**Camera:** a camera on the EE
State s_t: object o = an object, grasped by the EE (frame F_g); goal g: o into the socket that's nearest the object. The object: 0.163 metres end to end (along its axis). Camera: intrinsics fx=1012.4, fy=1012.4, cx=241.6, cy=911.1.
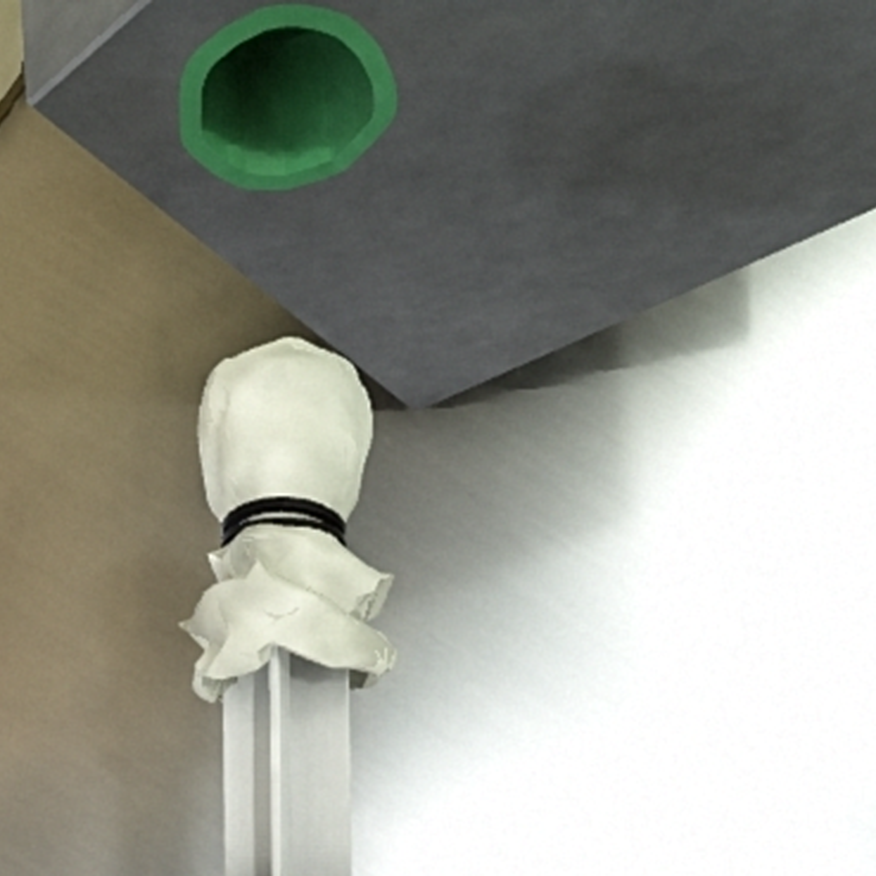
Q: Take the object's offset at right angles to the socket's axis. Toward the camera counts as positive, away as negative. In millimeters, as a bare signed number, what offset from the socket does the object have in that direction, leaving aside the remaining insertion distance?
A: 2.8
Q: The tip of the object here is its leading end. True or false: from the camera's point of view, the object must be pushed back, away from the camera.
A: True
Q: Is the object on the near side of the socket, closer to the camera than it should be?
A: Yes
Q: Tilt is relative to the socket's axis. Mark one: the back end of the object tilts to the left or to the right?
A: left
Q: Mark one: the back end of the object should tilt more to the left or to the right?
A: right
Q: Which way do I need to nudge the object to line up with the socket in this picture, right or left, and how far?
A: Right, 2.1 mm
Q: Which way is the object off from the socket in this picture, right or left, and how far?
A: Left, 2.1 mm
